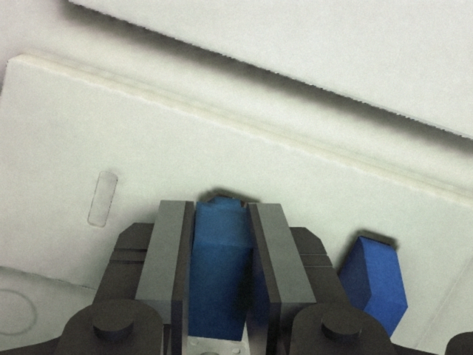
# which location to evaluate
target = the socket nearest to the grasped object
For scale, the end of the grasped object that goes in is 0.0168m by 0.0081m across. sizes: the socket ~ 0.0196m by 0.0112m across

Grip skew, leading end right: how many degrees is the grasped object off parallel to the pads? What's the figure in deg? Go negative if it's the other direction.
0
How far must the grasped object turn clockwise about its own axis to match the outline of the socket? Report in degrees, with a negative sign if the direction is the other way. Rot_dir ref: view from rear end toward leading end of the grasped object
10
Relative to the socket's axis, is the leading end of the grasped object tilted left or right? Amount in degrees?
0°
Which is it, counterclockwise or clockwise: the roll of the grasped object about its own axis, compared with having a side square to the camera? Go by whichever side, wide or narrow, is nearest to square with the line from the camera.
clockwise
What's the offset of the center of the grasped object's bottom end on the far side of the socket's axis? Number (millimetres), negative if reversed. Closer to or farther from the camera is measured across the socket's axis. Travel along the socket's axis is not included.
-1.8
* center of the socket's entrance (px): (218, 234)
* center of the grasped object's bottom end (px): (217, 228)
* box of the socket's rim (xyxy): [187, 196, 253, 273]
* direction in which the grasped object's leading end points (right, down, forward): [-0.05, -0.37, 0.93]
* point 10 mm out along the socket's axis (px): (219, 256)
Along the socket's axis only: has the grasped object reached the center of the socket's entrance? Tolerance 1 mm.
yes
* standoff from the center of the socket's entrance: 0.7 mm
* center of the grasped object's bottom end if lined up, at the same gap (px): (218, 235)
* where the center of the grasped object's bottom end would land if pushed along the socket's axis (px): (217, 227)
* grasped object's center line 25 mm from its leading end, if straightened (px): (219, 291)
